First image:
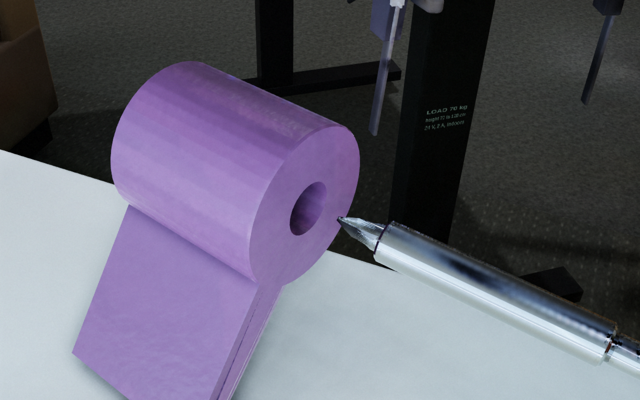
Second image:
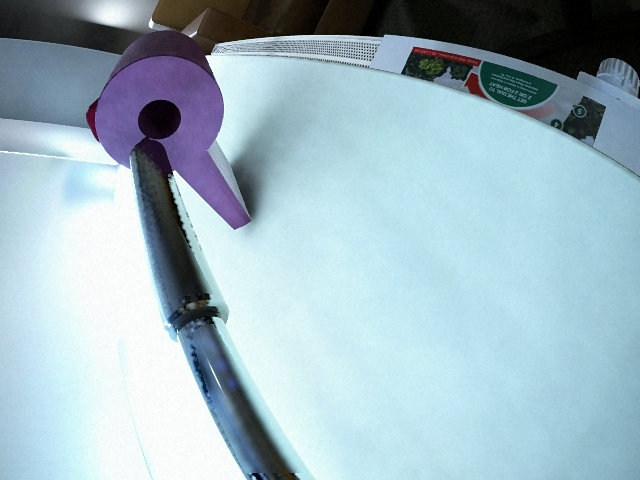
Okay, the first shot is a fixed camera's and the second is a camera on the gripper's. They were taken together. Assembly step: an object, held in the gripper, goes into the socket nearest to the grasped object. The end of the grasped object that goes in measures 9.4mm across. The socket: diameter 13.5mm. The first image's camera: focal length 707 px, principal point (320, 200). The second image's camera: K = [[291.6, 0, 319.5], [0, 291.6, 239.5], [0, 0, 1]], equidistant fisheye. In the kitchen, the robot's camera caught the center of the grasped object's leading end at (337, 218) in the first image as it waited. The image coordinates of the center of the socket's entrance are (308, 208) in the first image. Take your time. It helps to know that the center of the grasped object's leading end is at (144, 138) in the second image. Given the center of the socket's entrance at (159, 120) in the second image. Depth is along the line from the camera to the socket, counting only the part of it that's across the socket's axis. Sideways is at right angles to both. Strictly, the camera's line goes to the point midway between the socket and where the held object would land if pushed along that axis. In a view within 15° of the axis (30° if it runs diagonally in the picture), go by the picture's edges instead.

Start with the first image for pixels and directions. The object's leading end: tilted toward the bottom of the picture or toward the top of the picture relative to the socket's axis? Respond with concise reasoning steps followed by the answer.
Leading end at (337, 218)
50 mm back along its center line: (562, 324)
If it were straight, that would be at (556, 333)
The difference has a component of 11.2 px toward the top of the picture
At about 5.32 px/mm, that's 11.2 / 5.32 = 2.1 mm
Its rear end leans asin(2.1 / 50) = 2° that way, so its leading end points toward the bottom of the picture
Answer: Down

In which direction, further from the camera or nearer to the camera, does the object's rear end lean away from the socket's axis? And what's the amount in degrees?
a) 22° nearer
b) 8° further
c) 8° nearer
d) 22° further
b

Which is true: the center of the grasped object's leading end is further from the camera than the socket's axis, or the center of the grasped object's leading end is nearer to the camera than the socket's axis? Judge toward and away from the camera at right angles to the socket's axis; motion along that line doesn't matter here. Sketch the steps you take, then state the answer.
The first image: leading end at (337, 218), socket at (308, 208)
The second image: leading end at (144, 138), socket at (159, 120)
Let g be the gap along the axis, d the offset away from the first image's camera, and s the offset downward in the first image
s ≈ -1.1 mm
In the first image it looks 6.5 mm out along the axis: 0.88 g + 0.47 d = 6.5
In the second image it looks -4.2 mm across the axis (right is positive): 0.9 d + 0.44 s = -4.2
Solving: g = 9.6 mm, d = -4.1 mm
Answer: Nearer
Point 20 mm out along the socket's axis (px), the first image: (381, 247)
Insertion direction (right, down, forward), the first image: [-0.79, -0.41, 0.46]
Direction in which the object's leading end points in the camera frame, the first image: [-0.86, -0.40, 0.33]
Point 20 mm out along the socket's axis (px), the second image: (159, 155)
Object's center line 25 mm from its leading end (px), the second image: (154, 186)
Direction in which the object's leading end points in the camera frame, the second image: [-0.54, -0.65, 0.53]
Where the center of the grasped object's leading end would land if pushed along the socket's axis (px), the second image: (145, 123)
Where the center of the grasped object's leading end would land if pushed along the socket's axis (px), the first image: (303, 200)

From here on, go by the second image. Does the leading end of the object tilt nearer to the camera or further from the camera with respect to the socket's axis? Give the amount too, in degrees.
Further, 6°

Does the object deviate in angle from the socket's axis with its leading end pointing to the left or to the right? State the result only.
Left

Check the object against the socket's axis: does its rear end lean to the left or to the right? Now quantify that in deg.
Right, 6°
